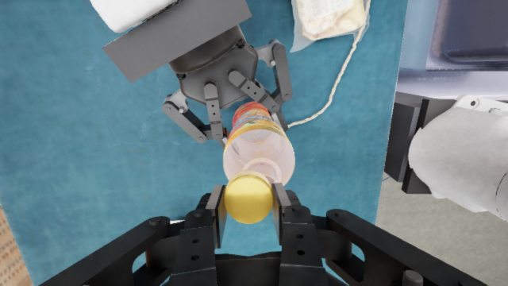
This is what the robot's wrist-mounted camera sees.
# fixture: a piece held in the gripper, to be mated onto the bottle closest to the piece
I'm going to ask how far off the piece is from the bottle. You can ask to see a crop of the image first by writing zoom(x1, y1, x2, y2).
zoom(190, 130, 310, 250)
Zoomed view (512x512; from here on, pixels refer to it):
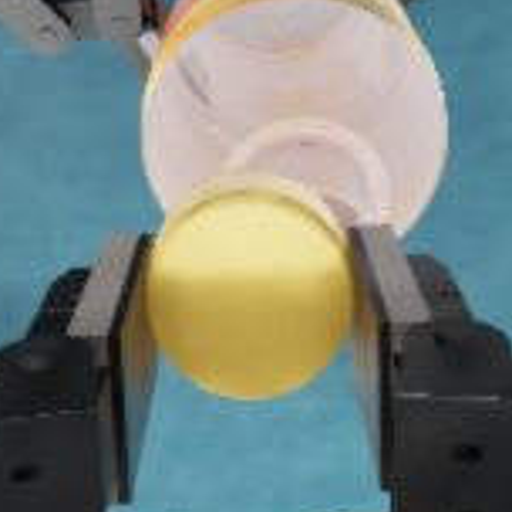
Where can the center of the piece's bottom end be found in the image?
(250, 263)
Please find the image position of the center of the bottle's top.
(308, 253)
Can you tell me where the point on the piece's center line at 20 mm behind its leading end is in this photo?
(251, 297)
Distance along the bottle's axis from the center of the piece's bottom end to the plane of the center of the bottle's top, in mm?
7.3 mm
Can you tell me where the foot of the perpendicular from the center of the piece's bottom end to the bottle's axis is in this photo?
(311, 276)
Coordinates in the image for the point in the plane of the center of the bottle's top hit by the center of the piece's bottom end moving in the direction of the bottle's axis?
(250, 241)
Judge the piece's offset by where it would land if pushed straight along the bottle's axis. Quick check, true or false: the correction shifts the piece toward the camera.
False
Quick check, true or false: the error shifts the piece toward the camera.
True
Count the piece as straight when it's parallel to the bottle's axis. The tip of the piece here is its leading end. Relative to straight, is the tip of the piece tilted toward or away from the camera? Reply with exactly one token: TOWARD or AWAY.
AWAY
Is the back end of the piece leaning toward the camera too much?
Yes
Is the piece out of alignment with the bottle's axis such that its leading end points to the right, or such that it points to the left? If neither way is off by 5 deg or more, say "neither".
neither
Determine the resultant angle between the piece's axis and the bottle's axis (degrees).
16 deg
